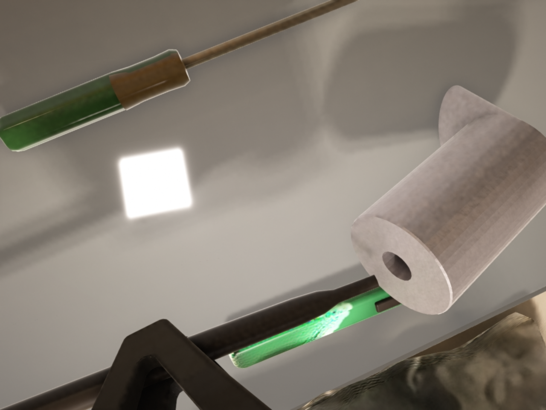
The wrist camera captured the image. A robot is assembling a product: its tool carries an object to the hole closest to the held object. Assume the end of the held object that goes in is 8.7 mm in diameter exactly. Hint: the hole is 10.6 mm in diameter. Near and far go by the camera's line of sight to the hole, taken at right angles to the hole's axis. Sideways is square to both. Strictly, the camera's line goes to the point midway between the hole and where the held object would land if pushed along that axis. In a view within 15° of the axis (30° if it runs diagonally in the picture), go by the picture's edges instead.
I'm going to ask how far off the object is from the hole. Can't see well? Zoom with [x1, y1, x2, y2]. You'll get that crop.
[270, 200, 430, 360]
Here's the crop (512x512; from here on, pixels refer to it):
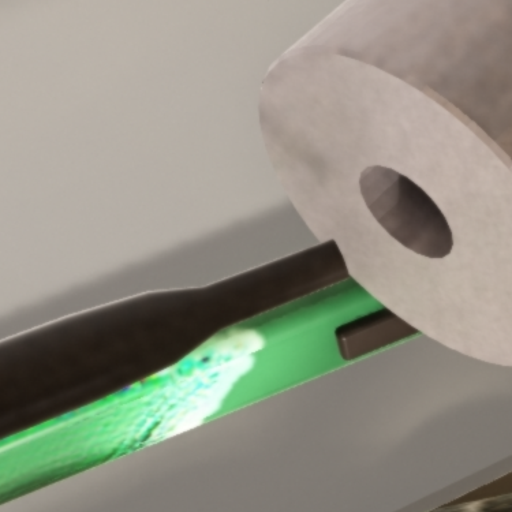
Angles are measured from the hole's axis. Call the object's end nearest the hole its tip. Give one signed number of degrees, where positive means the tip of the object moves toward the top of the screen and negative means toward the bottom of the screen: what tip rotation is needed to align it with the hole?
22
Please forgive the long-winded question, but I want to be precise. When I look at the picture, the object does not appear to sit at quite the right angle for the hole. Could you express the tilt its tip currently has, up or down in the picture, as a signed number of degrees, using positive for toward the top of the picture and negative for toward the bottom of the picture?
-22°
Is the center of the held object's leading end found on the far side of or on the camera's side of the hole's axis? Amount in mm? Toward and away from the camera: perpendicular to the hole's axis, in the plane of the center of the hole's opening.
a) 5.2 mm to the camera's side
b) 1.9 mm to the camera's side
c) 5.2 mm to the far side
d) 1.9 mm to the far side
c
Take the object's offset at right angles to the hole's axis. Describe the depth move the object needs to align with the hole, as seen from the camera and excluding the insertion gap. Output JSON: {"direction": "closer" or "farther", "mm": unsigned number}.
{"direction": "closer", "mm": 5.2}
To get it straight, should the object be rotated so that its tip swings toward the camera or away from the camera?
Away from the camera
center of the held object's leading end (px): (340, 258)
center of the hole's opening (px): (405, 212)
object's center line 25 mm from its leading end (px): (92, 353)
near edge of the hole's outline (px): (426, 192)
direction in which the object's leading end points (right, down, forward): [0.93, -0.36, -0.01]
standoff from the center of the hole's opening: 5.5 mm
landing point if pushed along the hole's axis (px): (378, 222)
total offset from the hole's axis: 5.3 mm
